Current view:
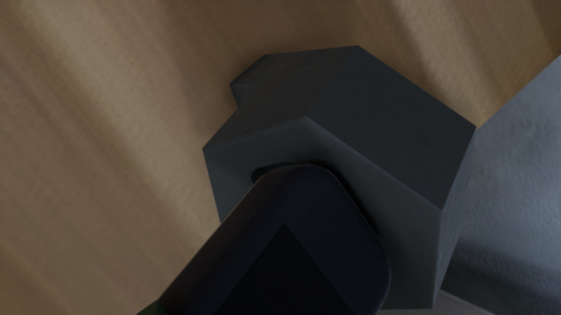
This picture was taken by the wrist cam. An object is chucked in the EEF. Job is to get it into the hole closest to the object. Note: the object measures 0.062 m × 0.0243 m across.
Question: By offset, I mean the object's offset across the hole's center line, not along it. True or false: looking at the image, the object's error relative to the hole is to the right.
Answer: True
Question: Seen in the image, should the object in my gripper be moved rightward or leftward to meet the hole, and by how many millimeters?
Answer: Leftward, 5.7 mm
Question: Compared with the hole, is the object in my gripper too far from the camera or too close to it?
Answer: It's too close to the camera.
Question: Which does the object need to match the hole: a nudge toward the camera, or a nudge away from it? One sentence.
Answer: It needs a nudge away from the camera.
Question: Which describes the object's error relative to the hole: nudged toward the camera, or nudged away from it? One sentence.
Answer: It's nudged toward the camera.
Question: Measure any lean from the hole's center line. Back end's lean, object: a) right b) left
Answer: b
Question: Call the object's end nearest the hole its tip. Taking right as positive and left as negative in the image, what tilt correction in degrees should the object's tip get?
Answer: -4°
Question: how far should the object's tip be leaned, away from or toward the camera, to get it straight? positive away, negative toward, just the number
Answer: +8°
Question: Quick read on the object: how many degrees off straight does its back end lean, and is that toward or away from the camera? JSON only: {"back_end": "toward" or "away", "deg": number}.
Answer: {"back_end": "away", "deg": 8}
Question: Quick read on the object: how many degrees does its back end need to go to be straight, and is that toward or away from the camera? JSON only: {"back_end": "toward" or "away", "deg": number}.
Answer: {"back_end": "toward", "deg": 8}
